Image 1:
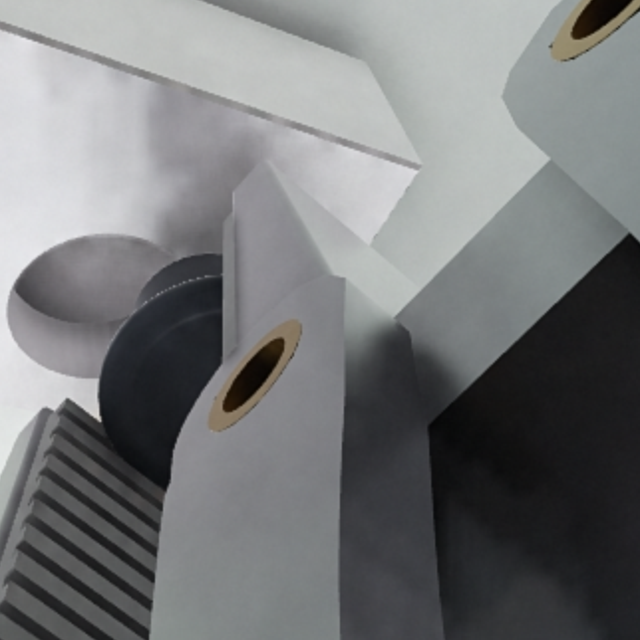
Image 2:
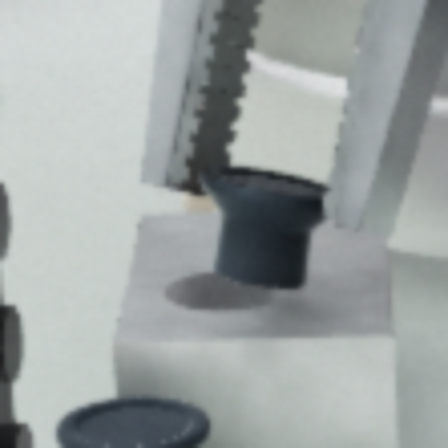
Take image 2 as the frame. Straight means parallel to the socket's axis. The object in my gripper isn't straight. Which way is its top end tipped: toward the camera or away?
Away from the camera.
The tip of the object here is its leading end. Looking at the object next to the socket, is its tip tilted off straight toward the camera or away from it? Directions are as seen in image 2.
Its tip is tilted off toward the camera.
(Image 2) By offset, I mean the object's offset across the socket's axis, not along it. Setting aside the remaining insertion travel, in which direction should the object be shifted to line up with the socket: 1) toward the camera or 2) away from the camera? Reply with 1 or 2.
2
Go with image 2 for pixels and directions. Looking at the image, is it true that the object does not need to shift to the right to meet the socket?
Yes
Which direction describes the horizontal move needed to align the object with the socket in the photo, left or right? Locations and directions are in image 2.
Left
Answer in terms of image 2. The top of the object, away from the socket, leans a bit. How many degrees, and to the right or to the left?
12° to the right
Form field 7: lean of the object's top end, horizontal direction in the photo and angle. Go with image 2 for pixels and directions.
Right, 12°
